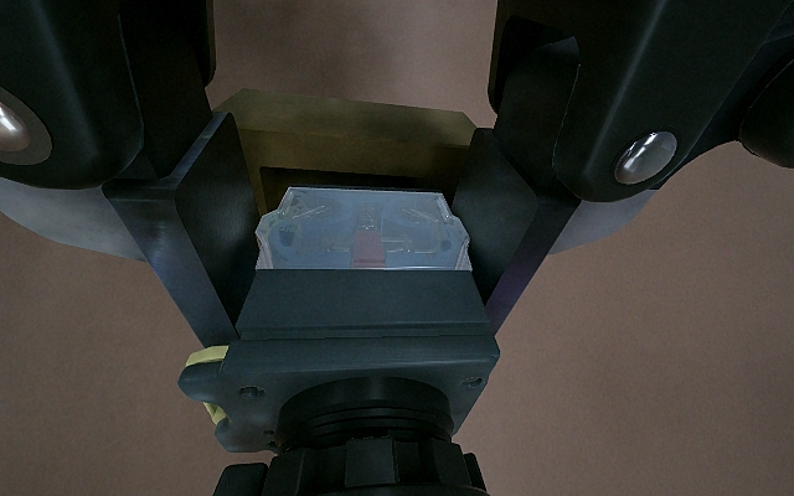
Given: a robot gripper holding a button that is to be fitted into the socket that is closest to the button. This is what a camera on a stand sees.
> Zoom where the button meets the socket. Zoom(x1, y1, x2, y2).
zoom(30, 56, 470, 496)
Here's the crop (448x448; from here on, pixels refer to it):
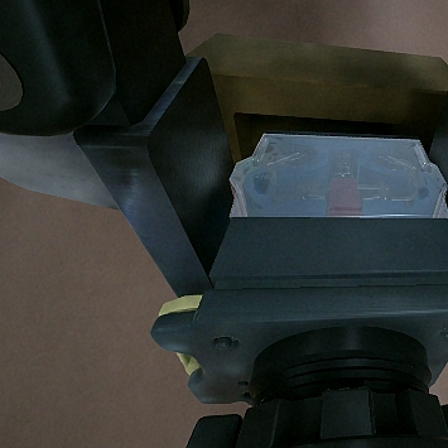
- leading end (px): [342, 182]
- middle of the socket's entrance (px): [320, 176]
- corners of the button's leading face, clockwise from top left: [265, 126], [417, 133], [398, 224], [280, 223]
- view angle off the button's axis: 38°
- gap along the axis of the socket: 7 mm
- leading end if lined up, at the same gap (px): [319, 191]
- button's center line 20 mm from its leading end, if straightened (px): [343, 246]
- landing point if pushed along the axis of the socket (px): [341, 167]

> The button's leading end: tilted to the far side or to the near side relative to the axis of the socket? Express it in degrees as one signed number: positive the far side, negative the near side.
0

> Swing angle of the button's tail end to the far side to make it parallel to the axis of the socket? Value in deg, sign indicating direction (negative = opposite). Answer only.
0

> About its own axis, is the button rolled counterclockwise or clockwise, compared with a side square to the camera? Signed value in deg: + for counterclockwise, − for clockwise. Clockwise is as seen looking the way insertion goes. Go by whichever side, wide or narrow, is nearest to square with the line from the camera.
-2

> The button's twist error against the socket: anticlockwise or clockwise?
The twist error is anticlockwise.

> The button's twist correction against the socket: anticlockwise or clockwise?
The twist correction is clockwise.

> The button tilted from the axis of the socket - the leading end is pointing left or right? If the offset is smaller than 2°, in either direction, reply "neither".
neither

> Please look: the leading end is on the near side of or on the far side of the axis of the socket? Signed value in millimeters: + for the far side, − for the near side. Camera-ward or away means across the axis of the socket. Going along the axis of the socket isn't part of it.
-3
